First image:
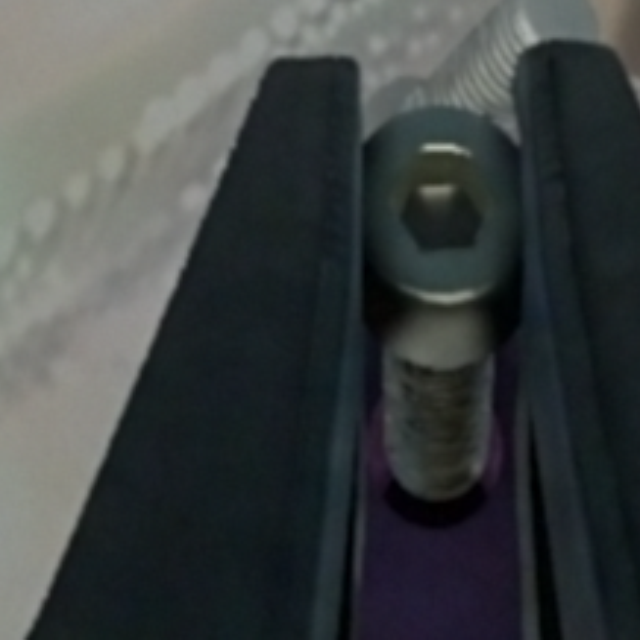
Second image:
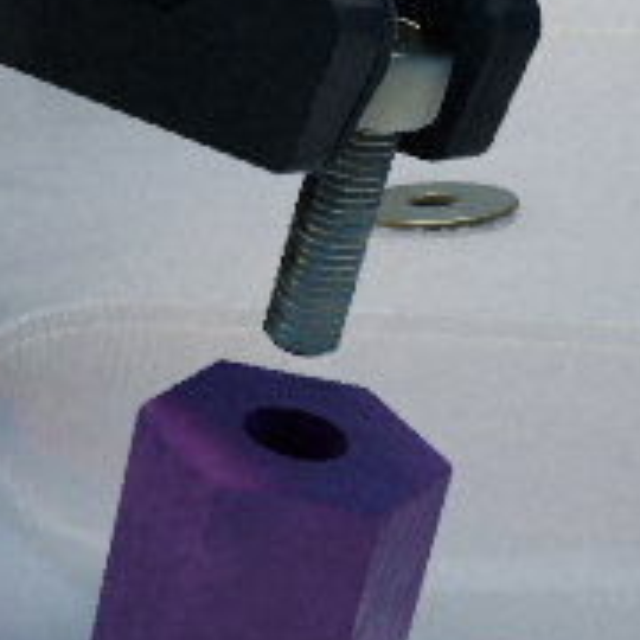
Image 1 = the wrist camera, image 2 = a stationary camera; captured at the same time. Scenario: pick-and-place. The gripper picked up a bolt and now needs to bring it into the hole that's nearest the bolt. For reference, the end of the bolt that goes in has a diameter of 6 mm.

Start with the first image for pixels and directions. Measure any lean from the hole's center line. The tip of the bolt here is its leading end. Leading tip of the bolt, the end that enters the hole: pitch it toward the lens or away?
Away

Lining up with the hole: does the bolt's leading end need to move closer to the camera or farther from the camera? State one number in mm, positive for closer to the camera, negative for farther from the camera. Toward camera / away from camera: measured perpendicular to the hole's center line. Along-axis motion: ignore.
-2.0

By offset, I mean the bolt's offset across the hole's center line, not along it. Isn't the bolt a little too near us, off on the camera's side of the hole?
Yes
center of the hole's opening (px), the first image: (433, 446)
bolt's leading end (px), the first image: (436, 443)
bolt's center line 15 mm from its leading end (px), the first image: (439, 317)
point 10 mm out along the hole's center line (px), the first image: (432, 385)
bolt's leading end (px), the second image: (298, 340)
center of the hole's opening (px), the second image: (295, 433)
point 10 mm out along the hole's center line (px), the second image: (322, 319)
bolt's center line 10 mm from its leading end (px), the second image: (330, 229)
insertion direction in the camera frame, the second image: [-0.12, 0.91, 0.39]
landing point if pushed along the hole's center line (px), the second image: (280, 421)
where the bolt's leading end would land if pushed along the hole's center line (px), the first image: (437, 485)
